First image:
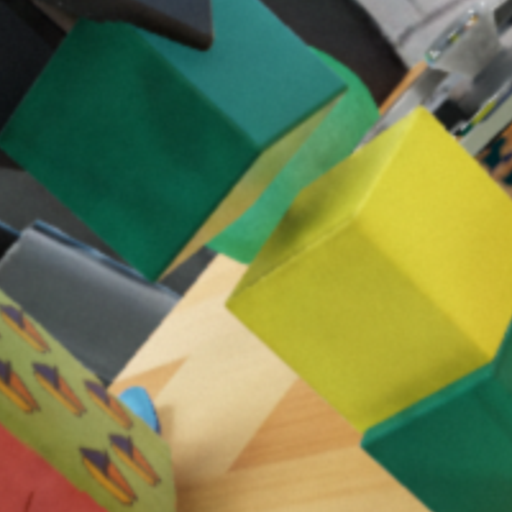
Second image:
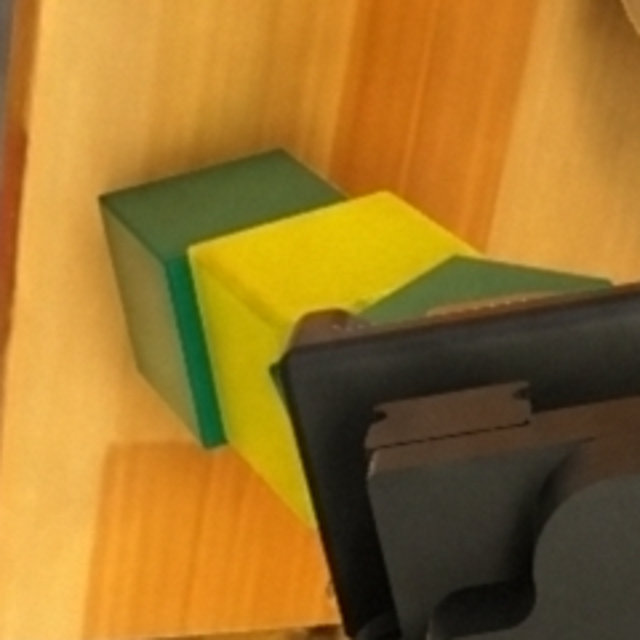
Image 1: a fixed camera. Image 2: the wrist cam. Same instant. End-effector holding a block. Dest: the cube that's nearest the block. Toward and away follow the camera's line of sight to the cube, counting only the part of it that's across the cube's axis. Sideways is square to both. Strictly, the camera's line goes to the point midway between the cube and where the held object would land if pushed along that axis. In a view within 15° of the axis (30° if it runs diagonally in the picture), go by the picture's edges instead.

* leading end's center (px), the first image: (254, 184)
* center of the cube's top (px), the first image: (322, 202)
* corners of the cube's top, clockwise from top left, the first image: (297, 189), (422, 99), (350, 218), (219, 307)
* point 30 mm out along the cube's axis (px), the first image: (166, 51)
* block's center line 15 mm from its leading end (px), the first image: (174, 111)
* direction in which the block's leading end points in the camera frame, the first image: [0.72, 0.68, 0.12]
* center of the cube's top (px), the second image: (401, 397)
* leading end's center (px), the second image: (404, 413)
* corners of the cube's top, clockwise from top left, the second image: (274, 326), (493, 257), (513, 459), (311, 534)
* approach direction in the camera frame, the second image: [-0.53, -0.45, 0.72]
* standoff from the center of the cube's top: 8.8 mm
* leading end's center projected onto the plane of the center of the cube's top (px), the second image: (372, 384)
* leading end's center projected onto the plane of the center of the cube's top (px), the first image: (299, 227)

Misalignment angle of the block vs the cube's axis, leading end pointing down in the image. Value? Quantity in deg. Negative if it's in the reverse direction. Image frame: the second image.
14.9

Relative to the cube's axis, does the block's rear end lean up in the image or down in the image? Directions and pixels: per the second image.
up

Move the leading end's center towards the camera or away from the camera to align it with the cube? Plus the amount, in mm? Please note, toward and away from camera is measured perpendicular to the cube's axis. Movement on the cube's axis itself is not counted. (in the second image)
4.7 mm away

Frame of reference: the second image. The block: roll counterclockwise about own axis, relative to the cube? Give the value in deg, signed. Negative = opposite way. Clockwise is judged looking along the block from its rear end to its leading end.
8.5

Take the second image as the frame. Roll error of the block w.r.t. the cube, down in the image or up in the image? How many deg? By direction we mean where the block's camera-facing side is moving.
8.5° down

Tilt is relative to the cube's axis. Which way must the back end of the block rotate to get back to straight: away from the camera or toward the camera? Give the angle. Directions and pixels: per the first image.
Toward the camera, 15.2°
